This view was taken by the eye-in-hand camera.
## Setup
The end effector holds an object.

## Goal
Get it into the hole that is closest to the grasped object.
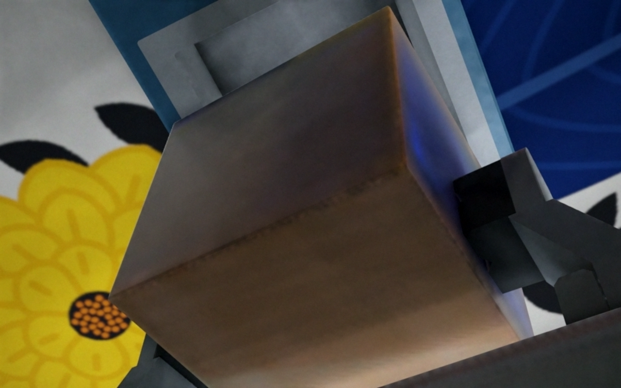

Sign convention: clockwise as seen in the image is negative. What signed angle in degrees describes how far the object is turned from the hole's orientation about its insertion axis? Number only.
7

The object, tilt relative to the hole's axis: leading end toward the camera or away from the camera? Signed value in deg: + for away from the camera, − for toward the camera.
-11

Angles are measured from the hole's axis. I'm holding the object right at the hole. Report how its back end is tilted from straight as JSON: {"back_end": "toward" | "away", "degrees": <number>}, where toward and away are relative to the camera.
{"back_end": "away", "degrees": 11}

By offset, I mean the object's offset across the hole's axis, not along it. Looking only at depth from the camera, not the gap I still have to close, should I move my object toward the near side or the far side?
Toward the near side.

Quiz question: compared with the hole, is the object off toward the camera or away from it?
Away from it

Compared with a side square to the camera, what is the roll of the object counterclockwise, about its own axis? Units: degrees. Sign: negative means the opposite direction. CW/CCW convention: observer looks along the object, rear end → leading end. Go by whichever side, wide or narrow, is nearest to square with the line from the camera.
32
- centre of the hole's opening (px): [330, 105]
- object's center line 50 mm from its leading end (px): [335, 311]
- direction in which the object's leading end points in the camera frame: [0.05, -0.63, 0.78]
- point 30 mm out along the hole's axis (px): [345, 145]

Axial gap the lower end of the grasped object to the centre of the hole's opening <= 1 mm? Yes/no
no
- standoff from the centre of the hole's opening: 16 mm
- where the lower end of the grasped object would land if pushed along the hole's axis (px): [332, 137]
